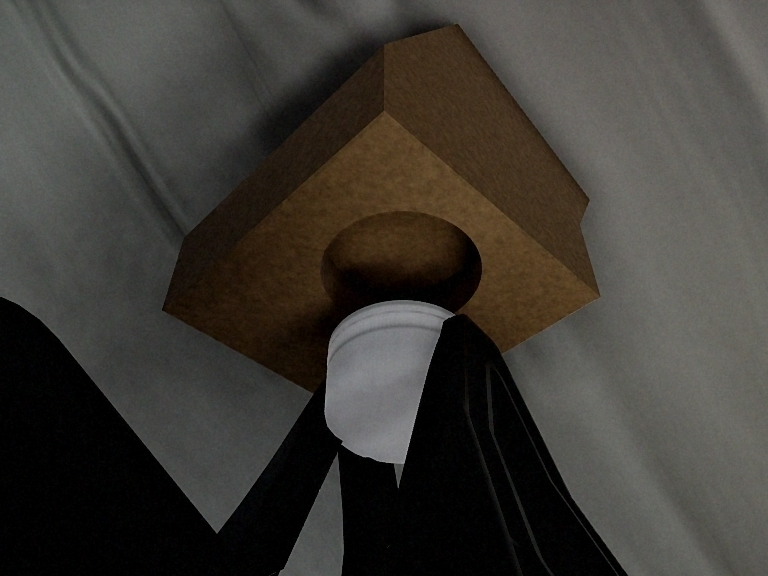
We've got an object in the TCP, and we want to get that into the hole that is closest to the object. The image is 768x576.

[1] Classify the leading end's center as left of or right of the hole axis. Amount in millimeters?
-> Left, 0.2 mm
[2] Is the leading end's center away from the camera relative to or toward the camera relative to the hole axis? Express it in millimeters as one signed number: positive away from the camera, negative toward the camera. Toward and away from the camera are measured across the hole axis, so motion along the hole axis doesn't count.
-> 11.7
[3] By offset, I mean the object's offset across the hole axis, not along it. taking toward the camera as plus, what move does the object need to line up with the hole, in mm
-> +11.7 mm
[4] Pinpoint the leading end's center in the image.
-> (401, 349)
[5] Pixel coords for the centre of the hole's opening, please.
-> (400, 273)
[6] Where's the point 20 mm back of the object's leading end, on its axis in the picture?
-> (403, 425)
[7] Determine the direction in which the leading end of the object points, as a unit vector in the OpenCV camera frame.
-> [0.00, -0.71, 0.70]
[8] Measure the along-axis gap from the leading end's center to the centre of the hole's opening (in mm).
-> 12.2 mm
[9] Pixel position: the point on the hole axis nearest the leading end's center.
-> (401, 314)
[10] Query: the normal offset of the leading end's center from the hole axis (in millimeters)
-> 11.7 mm
